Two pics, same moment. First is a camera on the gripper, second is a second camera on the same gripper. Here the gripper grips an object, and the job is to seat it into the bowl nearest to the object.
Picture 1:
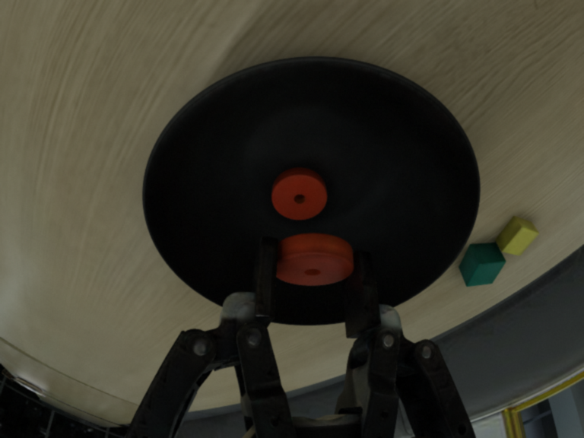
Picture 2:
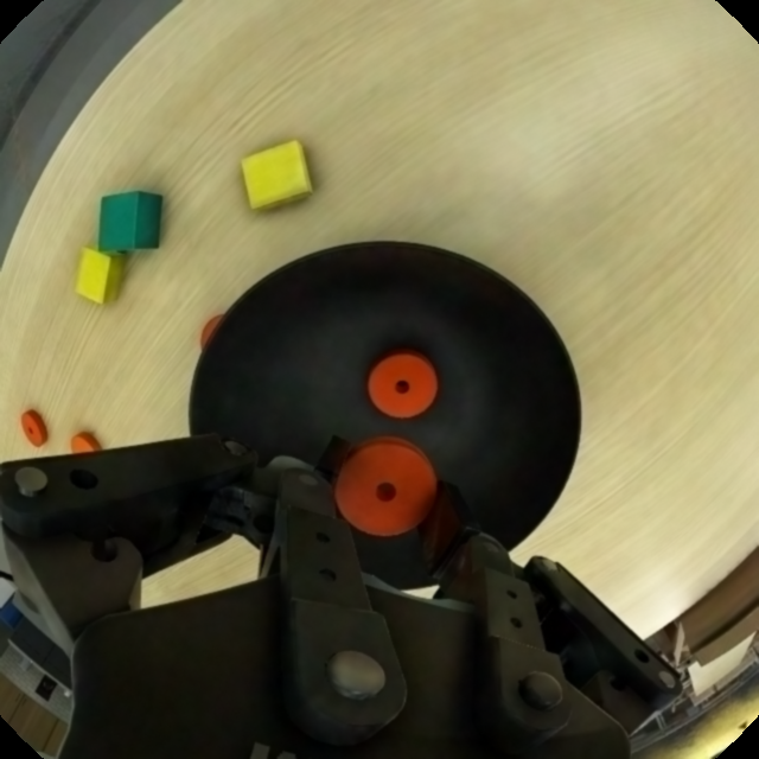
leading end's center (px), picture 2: (384, 482)
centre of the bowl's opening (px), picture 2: (383, 467)
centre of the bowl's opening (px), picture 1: (313, 241)
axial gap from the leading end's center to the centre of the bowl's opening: 8.2 mm
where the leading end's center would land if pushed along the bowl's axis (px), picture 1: (311, 239)
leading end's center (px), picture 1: (312, 251)
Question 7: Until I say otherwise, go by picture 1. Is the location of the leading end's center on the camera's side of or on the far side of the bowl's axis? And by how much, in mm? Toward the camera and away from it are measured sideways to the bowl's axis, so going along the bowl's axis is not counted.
1.5 mm to the camera's side
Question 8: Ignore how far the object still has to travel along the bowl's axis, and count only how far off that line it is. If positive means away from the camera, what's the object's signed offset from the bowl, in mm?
-1.5 mm
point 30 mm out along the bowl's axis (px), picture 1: (315, 292)
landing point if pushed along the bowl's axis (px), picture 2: (385, 470)
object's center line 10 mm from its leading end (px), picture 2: (385, 491)
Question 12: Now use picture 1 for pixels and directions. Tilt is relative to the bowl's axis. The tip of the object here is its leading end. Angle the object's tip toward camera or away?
away
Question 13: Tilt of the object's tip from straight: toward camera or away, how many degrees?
Toward, 16°
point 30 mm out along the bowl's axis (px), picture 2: (381, 516)
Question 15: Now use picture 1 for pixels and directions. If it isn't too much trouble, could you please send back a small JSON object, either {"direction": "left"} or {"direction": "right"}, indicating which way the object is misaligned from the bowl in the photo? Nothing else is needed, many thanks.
{"direction": "left"}
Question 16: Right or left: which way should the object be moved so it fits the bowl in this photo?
right
